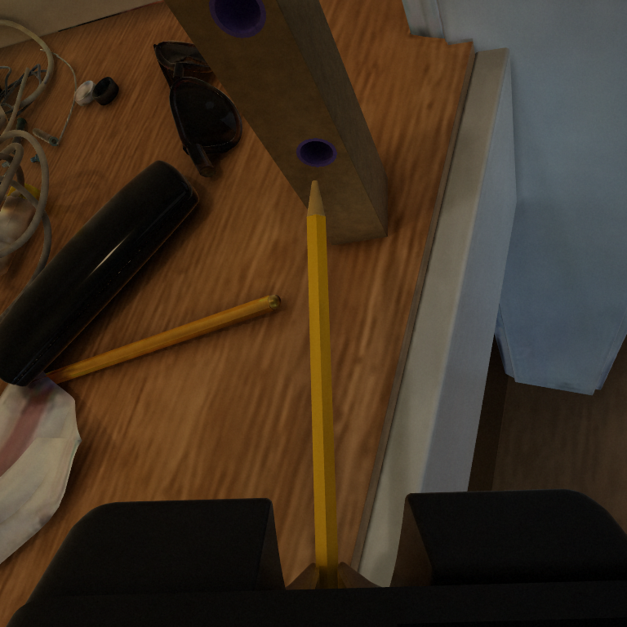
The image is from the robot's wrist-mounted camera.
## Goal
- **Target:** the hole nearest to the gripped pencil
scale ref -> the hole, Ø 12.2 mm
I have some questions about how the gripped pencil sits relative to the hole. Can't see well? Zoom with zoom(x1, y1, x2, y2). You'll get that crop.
zoom(260, 110, 410, 260)
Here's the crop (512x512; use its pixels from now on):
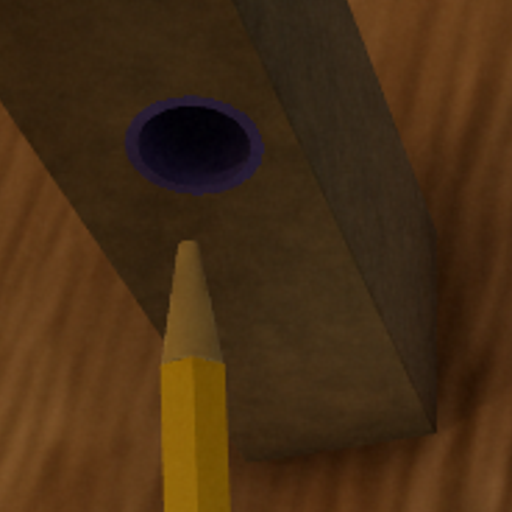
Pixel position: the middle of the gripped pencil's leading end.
[188, 244]
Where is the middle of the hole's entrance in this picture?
[194, 147]
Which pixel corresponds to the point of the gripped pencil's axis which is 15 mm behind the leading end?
[192, 375]
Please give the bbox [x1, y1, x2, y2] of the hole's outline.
[137, 105, 250, 186]
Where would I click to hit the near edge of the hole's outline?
[197, 106]
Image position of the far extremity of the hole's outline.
[191, 186]
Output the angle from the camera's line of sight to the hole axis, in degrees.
48.5°
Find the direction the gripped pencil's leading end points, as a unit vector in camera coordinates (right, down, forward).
[-0.03, -0.97, 0.24]
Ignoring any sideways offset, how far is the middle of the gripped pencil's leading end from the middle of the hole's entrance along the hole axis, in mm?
11.5 mm
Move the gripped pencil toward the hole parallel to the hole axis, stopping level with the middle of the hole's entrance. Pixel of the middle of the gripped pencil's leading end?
[195, 158]
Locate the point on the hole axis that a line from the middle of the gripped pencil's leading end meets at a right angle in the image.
[187, 234]
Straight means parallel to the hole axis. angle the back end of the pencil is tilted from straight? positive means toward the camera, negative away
-8.6°
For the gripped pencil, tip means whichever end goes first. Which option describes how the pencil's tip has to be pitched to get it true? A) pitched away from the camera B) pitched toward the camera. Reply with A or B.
A
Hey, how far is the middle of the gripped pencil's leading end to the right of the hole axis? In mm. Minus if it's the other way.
+0.2
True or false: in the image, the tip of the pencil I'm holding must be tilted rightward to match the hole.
True
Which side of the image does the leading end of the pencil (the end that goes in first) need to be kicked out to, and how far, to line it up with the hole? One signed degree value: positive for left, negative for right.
-5.7°
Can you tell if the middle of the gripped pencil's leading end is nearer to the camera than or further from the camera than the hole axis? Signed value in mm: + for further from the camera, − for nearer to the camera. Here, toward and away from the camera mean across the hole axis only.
+1.7
